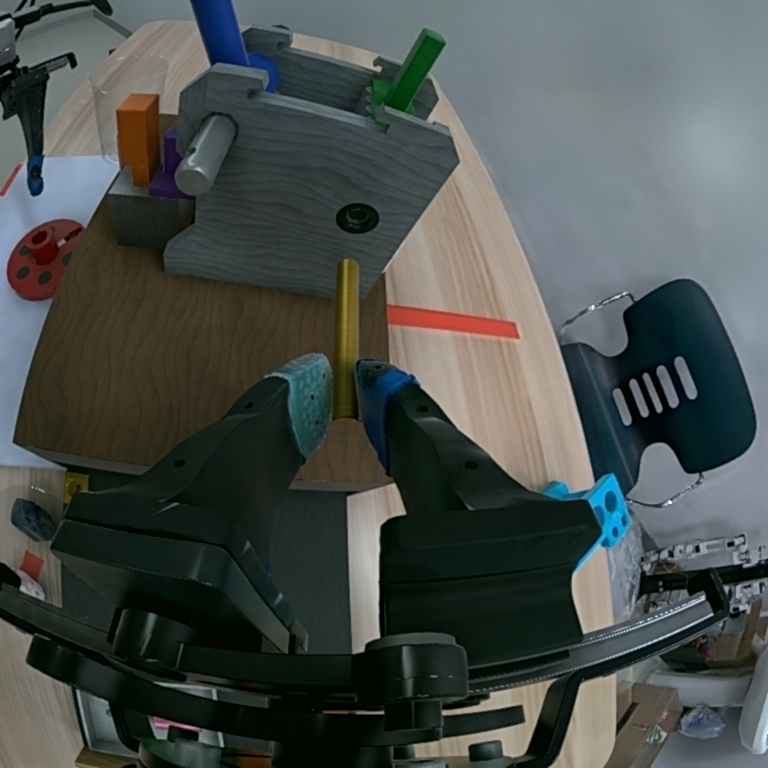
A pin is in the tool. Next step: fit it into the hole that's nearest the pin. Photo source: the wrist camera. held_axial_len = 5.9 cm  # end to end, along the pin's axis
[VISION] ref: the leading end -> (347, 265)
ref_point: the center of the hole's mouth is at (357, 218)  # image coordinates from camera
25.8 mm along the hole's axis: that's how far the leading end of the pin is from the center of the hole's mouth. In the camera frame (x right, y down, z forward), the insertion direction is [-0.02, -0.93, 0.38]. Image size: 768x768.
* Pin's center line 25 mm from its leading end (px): (346, 322)
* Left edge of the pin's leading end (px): (336, 265)
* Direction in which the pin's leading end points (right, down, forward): [-0.03, -0.93, 0.38]
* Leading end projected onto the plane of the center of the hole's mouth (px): (350, 218)

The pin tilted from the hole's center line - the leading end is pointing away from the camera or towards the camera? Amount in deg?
0°
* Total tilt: 1°
